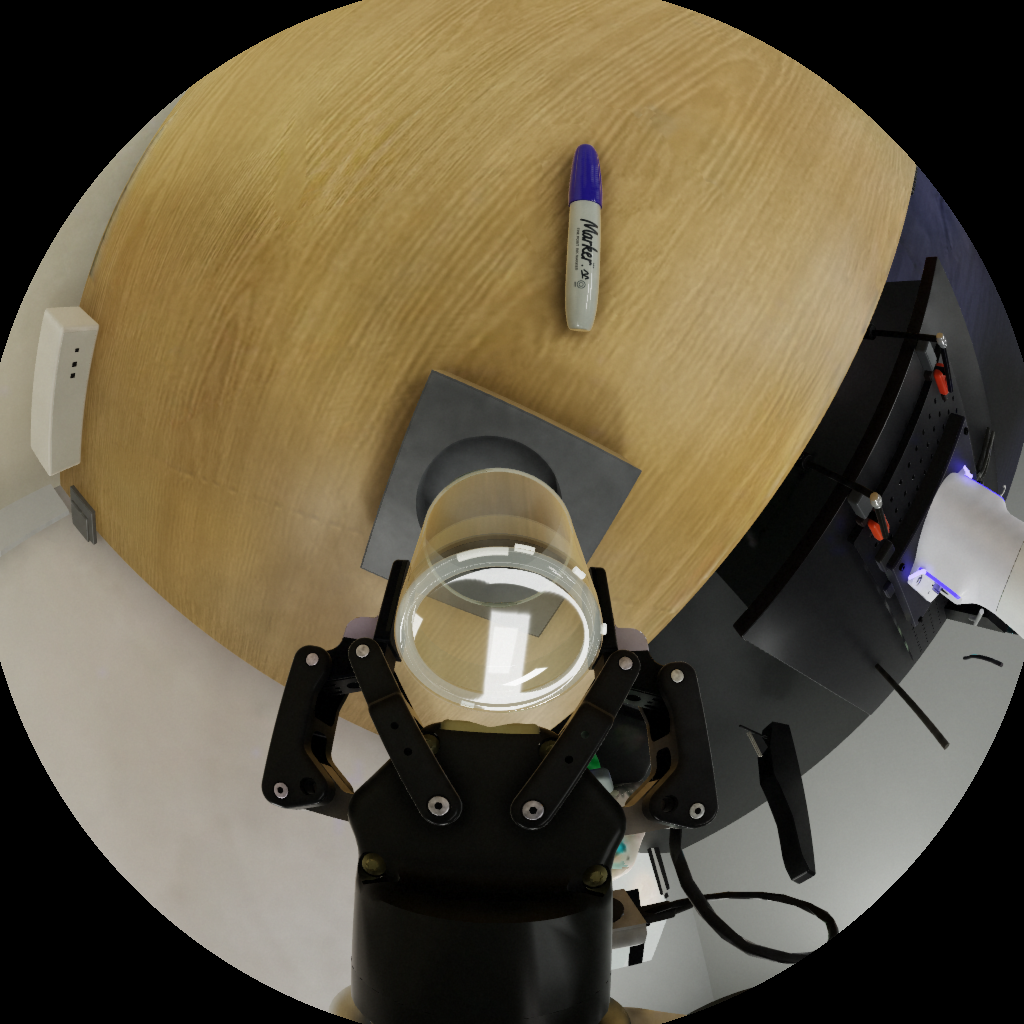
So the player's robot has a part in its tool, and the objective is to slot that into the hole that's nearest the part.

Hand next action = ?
Shift the part 7 mm left and 10 mm towards the camera. Then guide it straight in.
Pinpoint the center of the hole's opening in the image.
(487, 509)
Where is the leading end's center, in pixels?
(497, 541)
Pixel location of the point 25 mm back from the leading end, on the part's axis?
(497, 563)
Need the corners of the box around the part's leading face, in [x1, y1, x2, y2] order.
[422, 467, 572, 604]
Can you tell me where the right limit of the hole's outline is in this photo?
(561, 515)
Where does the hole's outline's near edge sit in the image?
(493, 435)
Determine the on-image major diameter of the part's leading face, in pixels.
150
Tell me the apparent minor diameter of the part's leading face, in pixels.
137
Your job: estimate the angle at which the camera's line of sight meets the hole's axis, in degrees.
21
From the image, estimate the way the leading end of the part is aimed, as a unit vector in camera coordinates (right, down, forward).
[-0.04, -0.34, 0.94]
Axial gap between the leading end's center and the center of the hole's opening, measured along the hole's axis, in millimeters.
20 mm
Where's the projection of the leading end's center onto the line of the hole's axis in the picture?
(486, 523)
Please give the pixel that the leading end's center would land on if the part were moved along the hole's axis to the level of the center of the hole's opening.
(497, 526)
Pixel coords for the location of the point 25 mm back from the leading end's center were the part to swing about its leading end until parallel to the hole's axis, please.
(496, 564)
